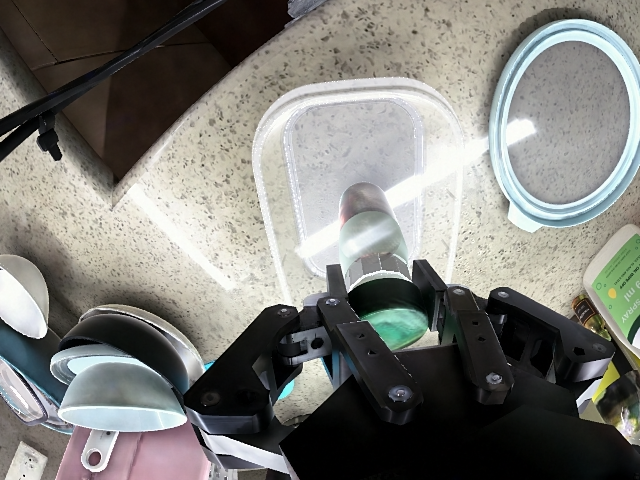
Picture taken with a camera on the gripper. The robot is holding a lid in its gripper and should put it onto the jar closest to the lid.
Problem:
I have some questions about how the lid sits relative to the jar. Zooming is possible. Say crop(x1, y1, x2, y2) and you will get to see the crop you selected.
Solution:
crop(300, 230, 430, 360)
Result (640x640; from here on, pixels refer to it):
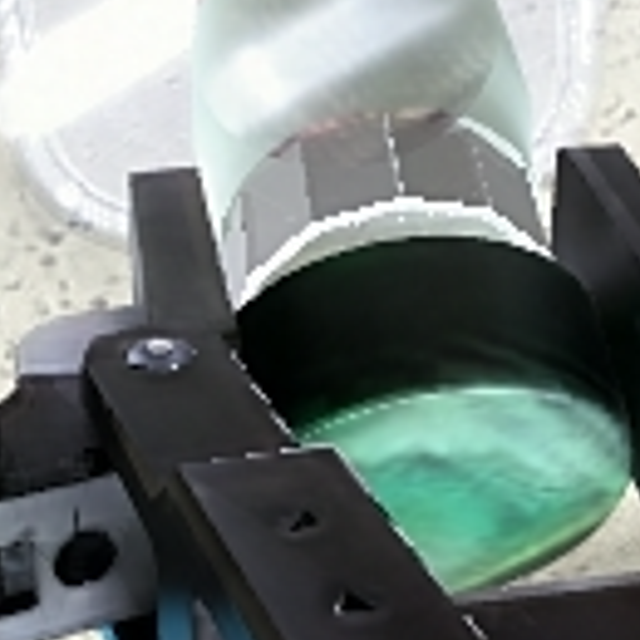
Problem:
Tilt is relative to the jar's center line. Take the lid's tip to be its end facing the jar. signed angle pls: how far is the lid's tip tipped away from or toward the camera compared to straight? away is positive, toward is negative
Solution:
-9°
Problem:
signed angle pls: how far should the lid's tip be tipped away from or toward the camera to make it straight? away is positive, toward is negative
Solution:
+9°
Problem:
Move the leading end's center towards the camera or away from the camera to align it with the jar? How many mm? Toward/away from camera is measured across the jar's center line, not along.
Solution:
3.0 mm away
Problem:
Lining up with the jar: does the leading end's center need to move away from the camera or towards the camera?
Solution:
away
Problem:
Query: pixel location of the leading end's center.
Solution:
(401, 367)
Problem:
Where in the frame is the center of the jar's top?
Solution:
(399, 329)
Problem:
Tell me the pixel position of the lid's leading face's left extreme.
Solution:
(198, 407)
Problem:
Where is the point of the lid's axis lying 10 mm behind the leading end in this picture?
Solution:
(417, 449)
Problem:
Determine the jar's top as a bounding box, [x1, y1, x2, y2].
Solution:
[232, 198, 563, 443]
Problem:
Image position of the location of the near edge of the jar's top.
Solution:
(375, 202)
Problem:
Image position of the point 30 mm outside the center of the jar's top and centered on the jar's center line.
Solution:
(438, 549)
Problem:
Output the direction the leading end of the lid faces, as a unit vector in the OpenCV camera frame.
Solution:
[-0.04, -0.67, 0.74]
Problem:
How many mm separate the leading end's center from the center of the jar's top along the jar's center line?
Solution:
8.5 mm
